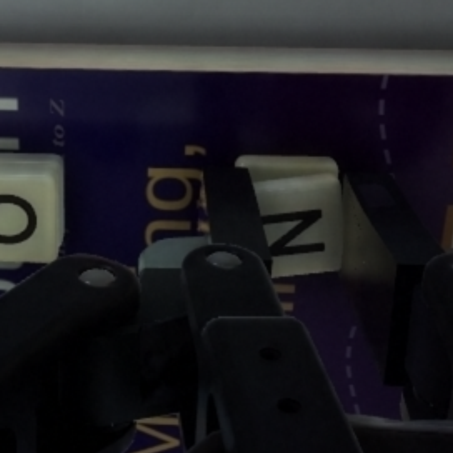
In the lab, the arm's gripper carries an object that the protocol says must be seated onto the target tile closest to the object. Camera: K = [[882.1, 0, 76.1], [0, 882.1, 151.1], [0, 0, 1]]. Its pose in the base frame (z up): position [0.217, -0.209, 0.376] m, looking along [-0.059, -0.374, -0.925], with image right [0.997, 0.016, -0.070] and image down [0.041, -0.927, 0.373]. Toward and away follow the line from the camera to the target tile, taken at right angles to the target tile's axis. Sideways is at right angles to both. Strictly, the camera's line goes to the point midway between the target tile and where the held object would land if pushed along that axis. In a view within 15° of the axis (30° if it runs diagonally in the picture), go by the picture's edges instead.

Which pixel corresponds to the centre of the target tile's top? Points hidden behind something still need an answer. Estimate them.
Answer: (284, 209)

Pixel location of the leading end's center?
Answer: (290, 222)

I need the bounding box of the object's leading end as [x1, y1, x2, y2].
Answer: [234, 170, 344, 271]

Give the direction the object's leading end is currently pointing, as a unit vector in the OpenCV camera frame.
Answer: [0.09, -0.38, 0.92]

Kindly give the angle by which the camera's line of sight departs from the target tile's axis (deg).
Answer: 27.0°

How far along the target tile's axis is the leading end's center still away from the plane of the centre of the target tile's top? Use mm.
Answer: 1.0 mm

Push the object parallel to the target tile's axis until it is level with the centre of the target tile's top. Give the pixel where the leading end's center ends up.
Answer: (289, 220)

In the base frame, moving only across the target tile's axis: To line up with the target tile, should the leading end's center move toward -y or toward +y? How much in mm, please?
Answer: +y, 2.2 mm

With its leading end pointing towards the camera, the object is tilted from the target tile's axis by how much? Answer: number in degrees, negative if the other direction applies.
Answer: 0.2

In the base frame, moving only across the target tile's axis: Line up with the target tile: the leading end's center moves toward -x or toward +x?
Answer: -x

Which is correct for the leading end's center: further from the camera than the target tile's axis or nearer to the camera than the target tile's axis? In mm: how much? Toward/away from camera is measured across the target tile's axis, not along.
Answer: further, 2.4 mm

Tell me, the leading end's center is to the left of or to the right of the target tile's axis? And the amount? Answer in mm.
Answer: right, 0.1 mm

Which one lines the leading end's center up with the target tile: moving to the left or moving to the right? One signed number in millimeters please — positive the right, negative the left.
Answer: -0.1

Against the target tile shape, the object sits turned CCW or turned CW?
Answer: CCW

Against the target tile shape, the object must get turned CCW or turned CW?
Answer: CW

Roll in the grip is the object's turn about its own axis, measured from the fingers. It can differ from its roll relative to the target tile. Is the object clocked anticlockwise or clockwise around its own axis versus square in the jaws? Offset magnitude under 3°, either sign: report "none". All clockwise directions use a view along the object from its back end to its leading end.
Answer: anticlockwise

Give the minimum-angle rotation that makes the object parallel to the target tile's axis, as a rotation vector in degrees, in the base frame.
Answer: [-1, 1, 0]

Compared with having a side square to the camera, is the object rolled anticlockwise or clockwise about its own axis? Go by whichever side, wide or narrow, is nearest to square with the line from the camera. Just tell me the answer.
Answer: clockwise
